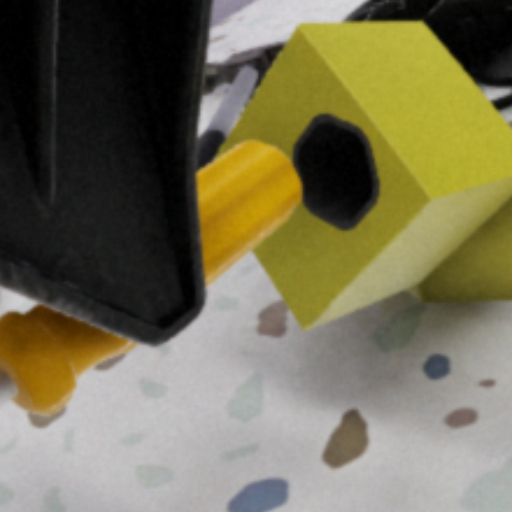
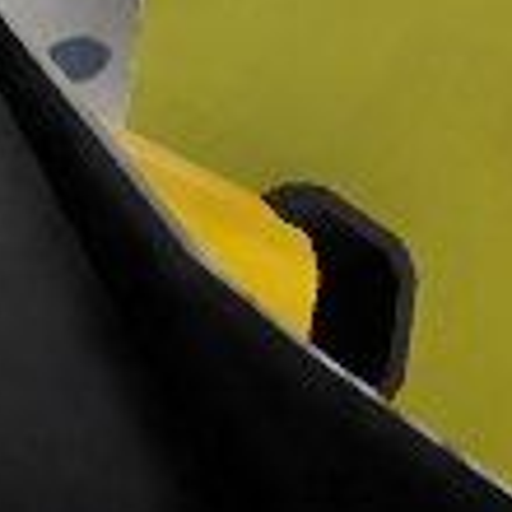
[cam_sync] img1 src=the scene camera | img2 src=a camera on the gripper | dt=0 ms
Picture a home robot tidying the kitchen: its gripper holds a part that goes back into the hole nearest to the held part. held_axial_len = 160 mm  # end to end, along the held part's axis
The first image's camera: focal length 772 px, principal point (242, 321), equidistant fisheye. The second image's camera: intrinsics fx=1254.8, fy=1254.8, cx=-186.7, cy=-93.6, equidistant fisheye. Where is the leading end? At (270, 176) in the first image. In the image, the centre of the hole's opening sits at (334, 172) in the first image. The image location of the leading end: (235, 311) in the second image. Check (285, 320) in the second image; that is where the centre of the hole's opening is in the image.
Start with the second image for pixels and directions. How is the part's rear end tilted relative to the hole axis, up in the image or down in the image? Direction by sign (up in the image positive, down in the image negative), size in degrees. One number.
4
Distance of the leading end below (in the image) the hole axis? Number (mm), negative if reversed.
0.3
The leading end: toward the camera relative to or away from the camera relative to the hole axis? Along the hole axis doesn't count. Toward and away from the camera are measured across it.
Toward
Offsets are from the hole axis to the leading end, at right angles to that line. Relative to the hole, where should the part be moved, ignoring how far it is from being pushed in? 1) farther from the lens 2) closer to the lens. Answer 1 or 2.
1
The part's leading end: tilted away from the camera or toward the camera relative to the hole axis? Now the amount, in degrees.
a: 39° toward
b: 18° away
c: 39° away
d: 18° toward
d
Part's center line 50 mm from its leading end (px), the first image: (89, 315)
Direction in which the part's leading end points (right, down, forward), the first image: [0.61, -0.56, 0.55]
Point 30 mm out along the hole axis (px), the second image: (150, 283)
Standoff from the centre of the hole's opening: 17.7 mm
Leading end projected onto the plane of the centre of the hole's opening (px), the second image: (304, 328)
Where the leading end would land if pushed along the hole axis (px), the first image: (330, 163)
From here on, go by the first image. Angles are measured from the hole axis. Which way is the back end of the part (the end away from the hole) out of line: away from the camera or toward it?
Toward it
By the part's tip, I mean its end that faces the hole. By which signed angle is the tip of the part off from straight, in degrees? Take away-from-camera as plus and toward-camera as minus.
+3°
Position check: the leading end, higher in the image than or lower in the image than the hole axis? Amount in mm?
Higher, 2.0 mm
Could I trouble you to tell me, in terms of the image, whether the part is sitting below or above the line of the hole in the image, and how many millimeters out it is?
Above, 2.0 mm
